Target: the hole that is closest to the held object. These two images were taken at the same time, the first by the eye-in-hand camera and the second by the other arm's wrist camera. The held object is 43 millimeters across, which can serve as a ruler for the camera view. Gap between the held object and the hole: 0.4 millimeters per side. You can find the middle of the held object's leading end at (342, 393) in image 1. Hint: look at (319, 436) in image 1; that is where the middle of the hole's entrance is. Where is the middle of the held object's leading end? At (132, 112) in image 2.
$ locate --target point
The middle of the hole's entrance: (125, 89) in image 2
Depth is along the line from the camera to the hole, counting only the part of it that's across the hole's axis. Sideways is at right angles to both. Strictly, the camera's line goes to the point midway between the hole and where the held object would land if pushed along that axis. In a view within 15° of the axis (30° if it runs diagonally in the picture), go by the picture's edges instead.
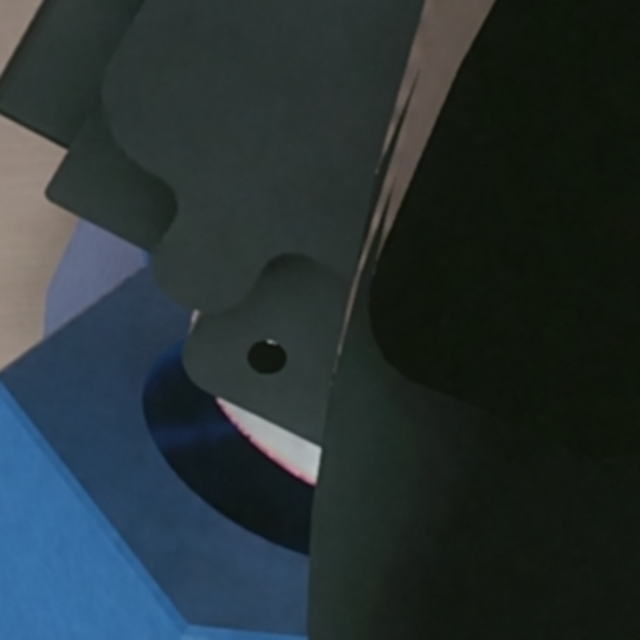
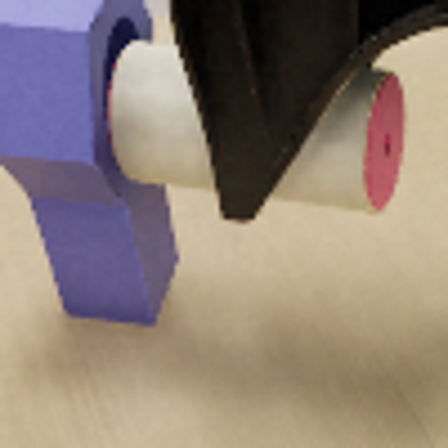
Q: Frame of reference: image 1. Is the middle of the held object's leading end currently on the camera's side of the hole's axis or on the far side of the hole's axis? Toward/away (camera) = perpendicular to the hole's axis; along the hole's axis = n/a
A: far side
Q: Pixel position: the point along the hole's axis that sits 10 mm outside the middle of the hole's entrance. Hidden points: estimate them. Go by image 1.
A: (353, 369)
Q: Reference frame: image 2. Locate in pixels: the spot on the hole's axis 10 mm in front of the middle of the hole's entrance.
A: (150, 92)
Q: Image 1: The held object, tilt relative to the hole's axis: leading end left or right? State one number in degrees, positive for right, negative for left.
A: -6.2
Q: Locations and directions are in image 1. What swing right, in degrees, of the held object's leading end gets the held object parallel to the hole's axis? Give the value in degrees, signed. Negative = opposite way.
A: 6.2
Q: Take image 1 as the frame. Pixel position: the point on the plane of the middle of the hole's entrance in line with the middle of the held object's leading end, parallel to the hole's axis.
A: (333, 410)
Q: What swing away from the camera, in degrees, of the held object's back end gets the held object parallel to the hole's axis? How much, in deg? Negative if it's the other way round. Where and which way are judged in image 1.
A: 0.2
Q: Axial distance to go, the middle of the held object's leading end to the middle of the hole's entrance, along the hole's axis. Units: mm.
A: 3 mm
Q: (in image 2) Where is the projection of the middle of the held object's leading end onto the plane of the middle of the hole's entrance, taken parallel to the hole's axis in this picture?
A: (126, 111)
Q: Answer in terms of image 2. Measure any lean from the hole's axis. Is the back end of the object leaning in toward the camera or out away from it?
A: toward
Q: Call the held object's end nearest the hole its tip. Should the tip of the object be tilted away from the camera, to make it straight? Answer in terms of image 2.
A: No
